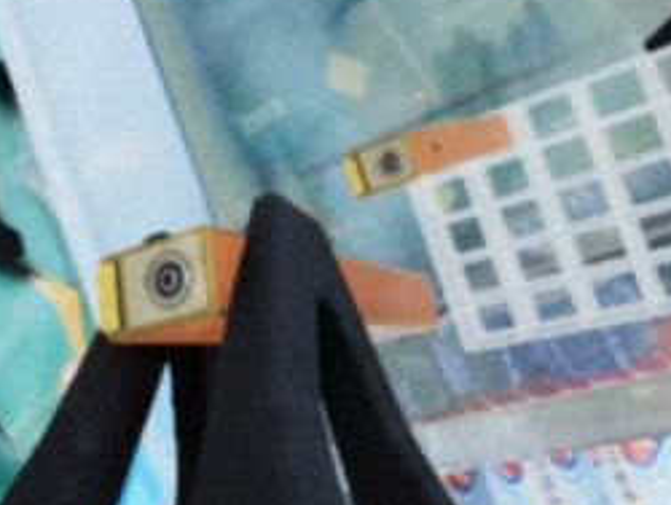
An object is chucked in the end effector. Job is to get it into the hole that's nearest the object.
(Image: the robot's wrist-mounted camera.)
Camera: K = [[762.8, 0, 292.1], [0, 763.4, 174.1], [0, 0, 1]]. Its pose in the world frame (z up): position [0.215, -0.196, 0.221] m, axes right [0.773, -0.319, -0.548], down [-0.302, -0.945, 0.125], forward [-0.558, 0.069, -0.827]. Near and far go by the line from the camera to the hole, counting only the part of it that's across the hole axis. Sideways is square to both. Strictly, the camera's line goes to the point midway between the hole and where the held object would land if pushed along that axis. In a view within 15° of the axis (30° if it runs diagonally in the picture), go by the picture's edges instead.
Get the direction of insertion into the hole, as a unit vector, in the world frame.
[0.00, 0.00, -1.00]
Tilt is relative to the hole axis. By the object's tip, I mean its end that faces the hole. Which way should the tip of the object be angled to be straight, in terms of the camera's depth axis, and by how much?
Toward the camera, 12.9°
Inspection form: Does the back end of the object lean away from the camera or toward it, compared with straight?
The back end leans 12.9° toward the camera.
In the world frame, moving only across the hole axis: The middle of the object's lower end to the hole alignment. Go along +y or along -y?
+y
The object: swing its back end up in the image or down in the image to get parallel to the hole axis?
Down
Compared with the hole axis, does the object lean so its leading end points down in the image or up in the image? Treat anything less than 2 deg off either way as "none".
Down
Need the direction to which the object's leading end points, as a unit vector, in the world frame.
[-0.15, -0.28, -0.95]
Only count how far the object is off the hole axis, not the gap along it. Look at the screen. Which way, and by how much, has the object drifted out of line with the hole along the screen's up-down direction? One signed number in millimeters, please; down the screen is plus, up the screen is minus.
+2.9 mm
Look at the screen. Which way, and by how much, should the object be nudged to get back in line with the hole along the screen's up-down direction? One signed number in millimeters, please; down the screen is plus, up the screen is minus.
-2.9 mm
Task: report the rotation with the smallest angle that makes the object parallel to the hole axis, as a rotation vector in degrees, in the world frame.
[16, -9, 0]
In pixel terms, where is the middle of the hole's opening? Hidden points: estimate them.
[513, 226]
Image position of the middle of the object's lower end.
[397, 310]
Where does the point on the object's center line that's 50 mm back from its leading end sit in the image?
[279, 297]
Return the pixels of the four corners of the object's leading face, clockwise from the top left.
[356, 293], [429, 274], [441, 328], [366, 344]
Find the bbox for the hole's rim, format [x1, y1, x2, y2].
[478, 197, 549, 254]
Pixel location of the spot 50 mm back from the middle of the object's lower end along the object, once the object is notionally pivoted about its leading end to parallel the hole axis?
[262, 394]
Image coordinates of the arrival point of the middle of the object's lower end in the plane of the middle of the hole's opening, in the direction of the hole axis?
[516, 235]
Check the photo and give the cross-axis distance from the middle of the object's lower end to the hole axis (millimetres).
3.0 mm
